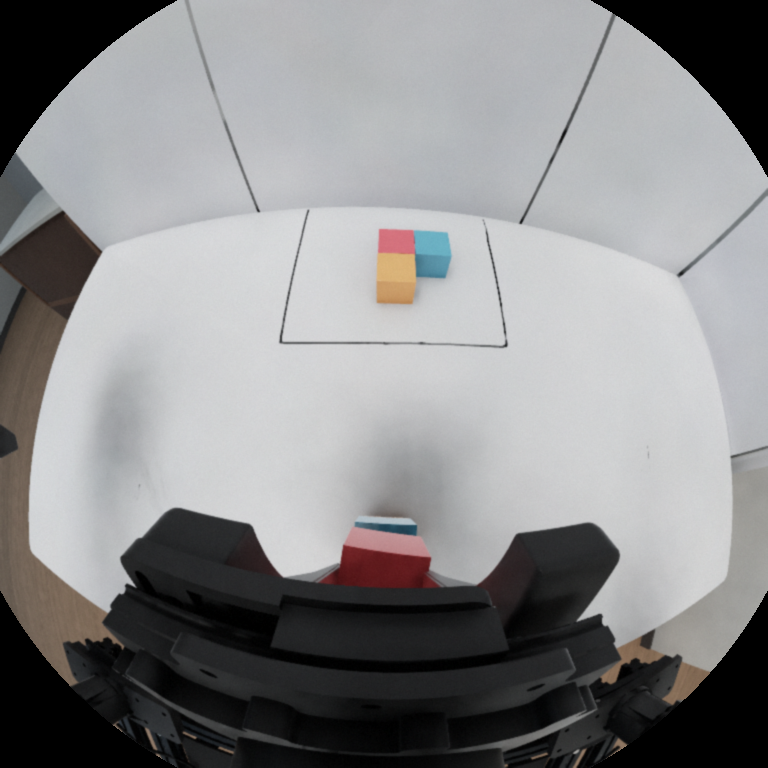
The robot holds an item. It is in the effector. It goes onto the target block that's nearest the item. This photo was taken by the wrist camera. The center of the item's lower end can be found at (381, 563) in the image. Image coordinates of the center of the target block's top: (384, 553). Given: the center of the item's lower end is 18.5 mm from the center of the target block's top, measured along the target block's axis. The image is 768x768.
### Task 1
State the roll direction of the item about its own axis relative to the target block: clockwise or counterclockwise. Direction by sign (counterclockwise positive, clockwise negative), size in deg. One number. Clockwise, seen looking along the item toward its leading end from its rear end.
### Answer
-6
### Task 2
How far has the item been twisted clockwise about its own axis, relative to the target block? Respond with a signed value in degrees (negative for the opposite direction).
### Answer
6
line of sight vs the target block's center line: 13°
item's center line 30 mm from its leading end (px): (380, 583)
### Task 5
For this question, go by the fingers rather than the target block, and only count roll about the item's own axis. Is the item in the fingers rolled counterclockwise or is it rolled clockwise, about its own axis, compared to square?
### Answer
clockwise
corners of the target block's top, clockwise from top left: (354, 521), (417, 524), (413, 582), (350, 579)
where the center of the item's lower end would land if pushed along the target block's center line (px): (380, 556)
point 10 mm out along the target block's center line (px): (384, 556)
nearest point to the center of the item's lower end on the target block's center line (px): (384, 560)
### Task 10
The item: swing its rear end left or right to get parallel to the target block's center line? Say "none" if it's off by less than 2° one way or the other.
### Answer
none
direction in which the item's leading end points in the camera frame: [0.00, 0.25, 0.97]
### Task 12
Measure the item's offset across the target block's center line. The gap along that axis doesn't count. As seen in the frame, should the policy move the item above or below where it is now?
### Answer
Above
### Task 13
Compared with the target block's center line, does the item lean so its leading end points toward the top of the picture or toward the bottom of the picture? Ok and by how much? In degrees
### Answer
up, 5°
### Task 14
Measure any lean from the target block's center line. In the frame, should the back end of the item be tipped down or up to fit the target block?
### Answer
up
